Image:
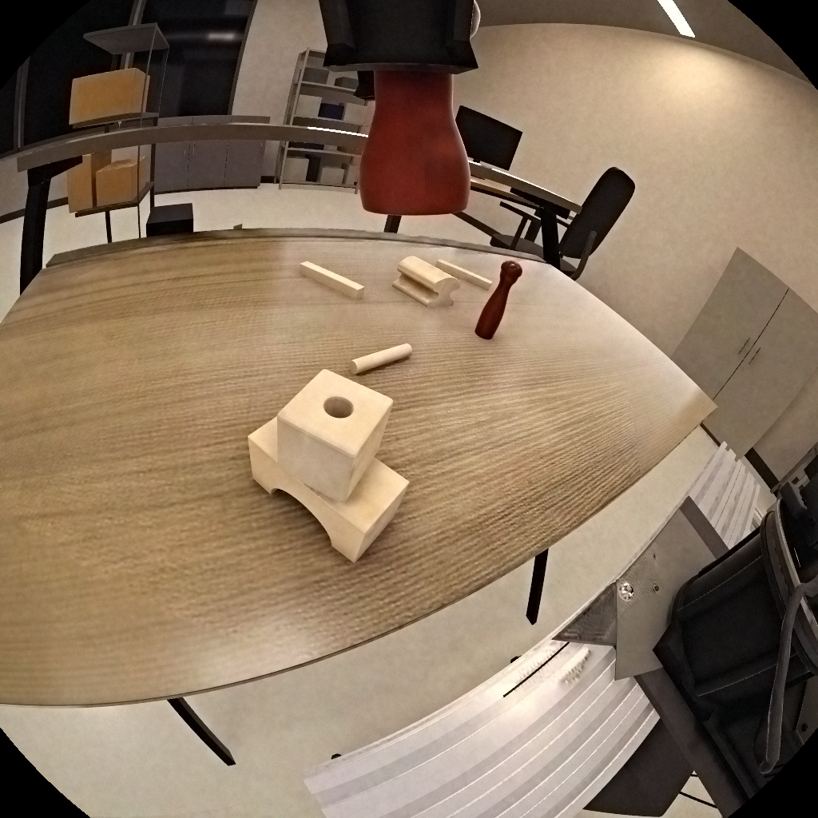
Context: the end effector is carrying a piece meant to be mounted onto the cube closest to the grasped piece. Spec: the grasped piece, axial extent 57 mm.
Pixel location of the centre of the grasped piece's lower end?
x=414, y=207
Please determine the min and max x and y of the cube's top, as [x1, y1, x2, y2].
[274, 365, 395, 456]
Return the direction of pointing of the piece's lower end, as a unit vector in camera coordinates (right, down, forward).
[0.01, 0.75, 0.66]
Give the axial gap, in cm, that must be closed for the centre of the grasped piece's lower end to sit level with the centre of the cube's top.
6.55 cm
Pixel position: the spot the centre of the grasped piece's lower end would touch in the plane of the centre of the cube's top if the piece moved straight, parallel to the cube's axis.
x=361, y=409
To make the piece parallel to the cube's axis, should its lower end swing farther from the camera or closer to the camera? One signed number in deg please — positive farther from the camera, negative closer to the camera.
1.3
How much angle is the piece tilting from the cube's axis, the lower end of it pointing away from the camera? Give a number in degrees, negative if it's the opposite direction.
-1.3
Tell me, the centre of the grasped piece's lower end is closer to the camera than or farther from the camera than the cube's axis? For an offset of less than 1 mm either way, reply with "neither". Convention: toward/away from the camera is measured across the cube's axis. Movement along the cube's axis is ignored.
neither
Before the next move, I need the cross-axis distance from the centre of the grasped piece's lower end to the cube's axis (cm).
0.79 cm
